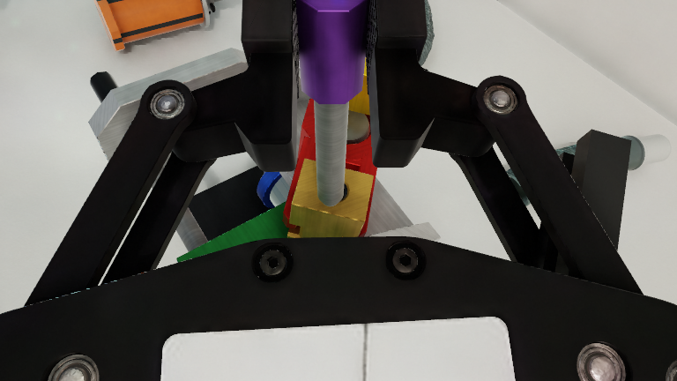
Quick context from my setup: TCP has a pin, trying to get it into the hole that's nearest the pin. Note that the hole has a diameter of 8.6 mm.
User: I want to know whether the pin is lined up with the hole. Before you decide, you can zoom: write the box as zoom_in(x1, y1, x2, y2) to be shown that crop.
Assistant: zoom_in(260, 120, 380, 240)
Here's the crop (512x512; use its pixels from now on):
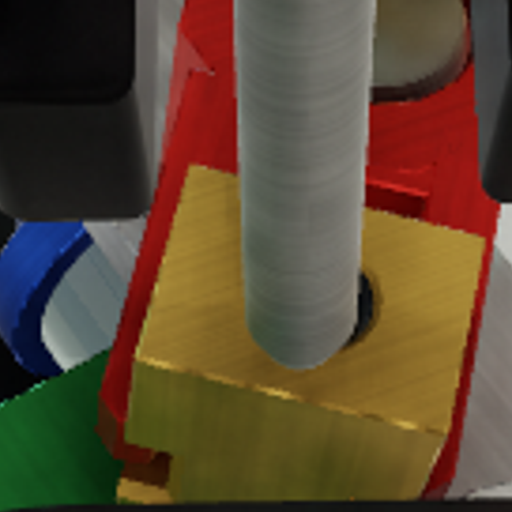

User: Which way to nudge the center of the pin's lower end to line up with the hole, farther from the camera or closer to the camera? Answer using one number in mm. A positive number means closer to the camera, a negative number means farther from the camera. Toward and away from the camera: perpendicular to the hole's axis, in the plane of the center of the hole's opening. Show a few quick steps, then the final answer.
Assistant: Leading end at (300,340), hole at (315,296)
Gap along the axis ≈ 3.8 mm
Pushed straight in, it lands at (293,364)
Its miss has a component of 71.5 px closer to the camera
Scale that way ≈ 11.49 px/mm
Offset = 71.5 / 11.49 = 6.2 mm
=> -6.2

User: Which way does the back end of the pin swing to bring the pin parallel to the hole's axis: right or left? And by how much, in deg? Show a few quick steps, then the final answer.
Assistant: Leading end at (300,340)
30 mm back along its center line: (303,97)
If it were straight, that would be at (365,103)
The difference has a component of 61.7 px left
At about 16.59 px/mm, that's 61.7 / 16.59 = 3.7 mm
Its back end leans asin(3.7 / 30) = 7° that way, so its leading end points right
=> 7° right
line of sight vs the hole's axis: 31°
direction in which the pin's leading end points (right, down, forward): [-0.02, 0.51, 0.86]
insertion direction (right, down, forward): [-0.15, 0.49, 0.86]
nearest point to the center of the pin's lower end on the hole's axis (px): (322,271)
